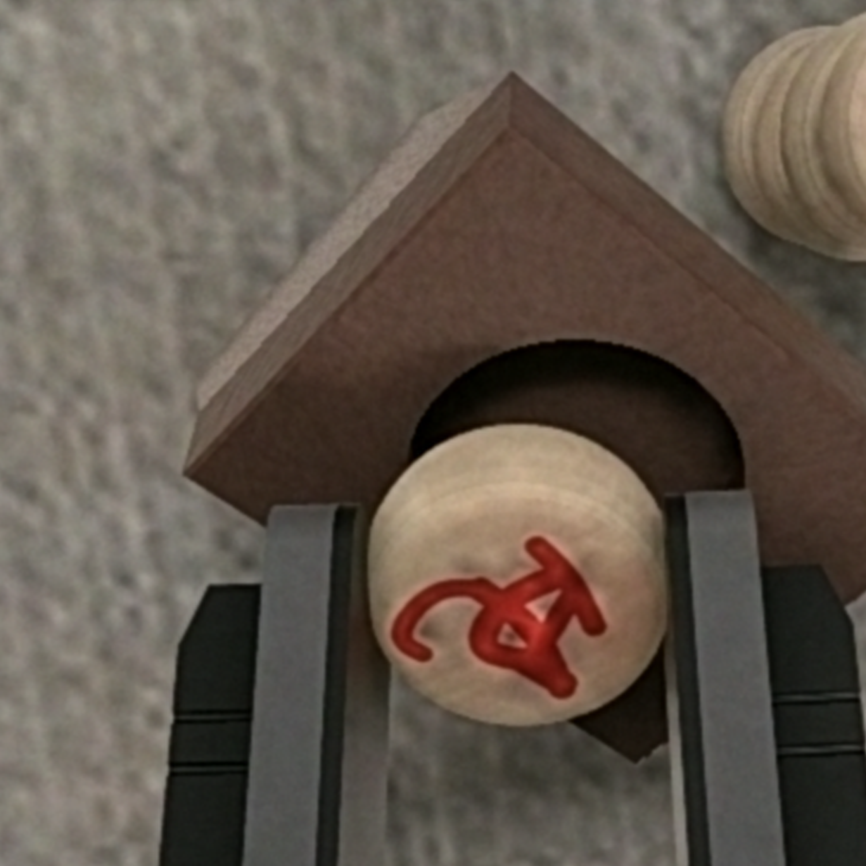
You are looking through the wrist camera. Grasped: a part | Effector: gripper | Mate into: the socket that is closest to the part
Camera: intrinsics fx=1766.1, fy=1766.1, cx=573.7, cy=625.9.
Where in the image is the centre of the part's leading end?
[521, 539]
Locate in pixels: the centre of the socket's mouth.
[575, 484]
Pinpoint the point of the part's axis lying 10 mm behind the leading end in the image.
[518, 610]
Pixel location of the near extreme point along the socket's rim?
[579, 339]
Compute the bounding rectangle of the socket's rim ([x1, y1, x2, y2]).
[406, 340, 745, 611]
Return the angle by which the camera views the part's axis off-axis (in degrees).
34
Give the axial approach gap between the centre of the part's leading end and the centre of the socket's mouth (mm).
11.3
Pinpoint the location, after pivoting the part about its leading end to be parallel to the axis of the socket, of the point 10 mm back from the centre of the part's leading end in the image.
[518, 618]
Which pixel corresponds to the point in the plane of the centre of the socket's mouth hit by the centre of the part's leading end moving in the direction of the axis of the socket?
[524, 459]
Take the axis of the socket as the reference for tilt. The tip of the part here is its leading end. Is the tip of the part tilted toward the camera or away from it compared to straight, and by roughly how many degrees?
Away from the camera, 5°
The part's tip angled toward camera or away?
away
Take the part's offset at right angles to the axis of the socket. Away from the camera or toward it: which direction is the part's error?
Toward the camera.
